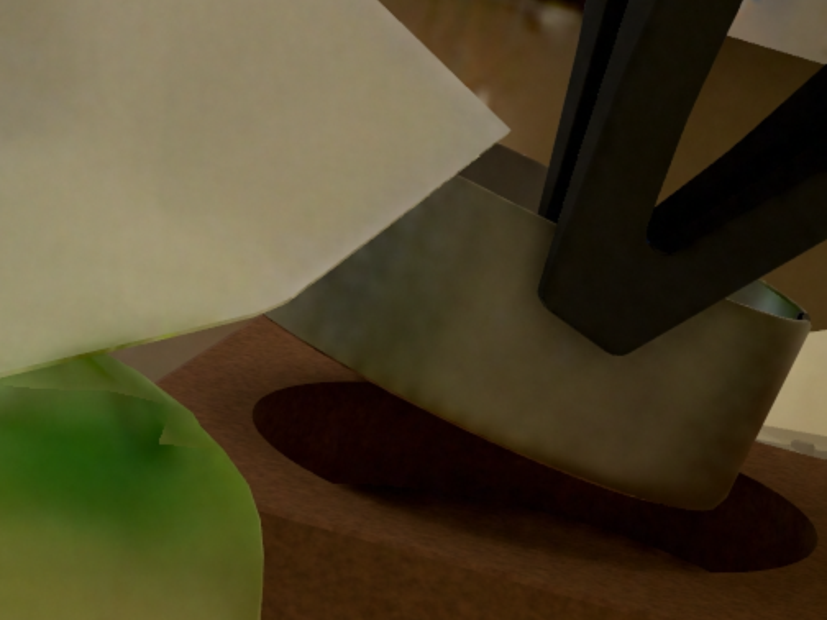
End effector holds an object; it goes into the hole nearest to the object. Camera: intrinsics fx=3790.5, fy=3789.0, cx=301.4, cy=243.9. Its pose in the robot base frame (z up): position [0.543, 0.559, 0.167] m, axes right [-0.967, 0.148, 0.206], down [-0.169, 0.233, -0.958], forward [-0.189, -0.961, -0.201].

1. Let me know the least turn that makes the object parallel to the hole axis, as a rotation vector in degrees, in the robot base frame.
[-1, 14, 0]

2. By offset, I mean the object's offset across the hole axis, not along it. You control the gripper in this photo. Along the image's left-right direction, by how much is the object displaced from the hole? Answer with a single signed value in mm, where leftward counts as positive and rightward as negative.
+13 mm

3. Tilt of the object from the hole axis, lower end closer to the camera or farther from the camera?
closer

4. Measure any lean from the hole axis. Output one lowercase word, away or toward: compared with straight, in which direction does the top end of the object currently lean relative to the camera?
away

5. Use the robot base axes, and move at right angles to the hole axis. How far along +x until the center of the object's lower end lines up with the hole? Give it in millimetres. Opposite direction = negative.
-12

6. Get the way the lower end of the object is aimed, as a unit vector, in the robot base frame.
[0.24, 0.02, -0.97]

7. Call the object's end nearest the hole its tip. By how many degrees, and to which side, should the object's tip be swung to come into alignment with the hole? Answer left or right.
13 degrees, right

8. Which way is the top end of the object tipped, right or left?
It's tipped right.

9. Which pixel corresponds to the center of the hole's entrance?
[534, 471]

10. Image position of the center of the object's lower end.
[461, 383]

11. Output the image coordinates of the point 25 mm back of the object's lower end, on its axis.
[537, 226]

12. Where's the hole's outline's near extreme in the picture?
[521, 546]

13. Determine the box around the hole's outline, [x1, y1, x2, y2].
[252, 381, 816, 572]

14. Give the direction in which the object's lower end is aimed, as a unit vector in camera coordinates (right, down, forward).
[-0.43, 0.89, 0.13]

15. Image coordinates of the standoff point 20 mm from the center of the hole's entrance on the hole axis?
[565, 338]

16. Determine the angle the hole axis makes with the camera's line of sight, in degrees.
76°

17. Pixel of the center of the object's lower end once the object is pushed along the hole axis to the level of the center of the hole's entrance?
[446, 448]
